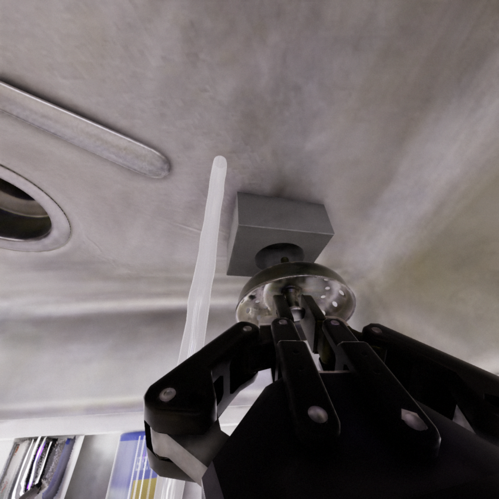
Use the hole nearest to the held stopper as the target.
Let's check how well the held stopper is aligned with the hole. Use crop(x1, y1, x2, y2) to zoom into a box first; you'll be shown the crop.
crop(210, 220, 340, 350)
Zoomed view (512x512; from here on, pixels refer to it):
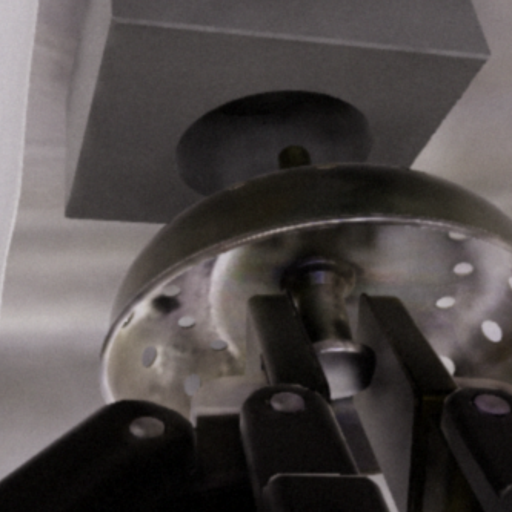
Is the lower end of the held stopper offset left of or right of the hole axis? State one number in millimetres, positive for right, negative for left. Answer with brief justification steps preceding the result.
Leading end at [292, 153], hole at [273, 153]
Gap along the axis ≈ 0.7 mm
Pushed straight in, it lands at [292, 151]
Its miss has a component of 19.1 px right
Scale that way ≈ 4.82 px/mm
Offset = 19.1 / 4.82 = 4.0 mm
So: 4.0
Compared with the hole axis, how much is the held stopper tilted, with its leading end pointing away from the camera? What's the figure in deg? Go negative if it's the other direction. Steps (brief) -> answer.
If it were straight, the held stopper would be seen about 56° from end-on
It's seen about 46° from end-on
Its back end leans 56 - 46 = 10° toward the camera, so its leading end points away from the camera
So: 10
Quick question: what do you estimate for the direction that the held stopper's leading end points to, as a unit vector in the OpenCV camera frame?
[-0.02, -0.68, 0.73]
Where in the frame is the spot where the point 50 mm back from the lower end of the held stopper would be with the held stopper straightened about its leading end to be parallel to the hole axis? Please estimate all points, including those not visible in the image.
[334, 385]
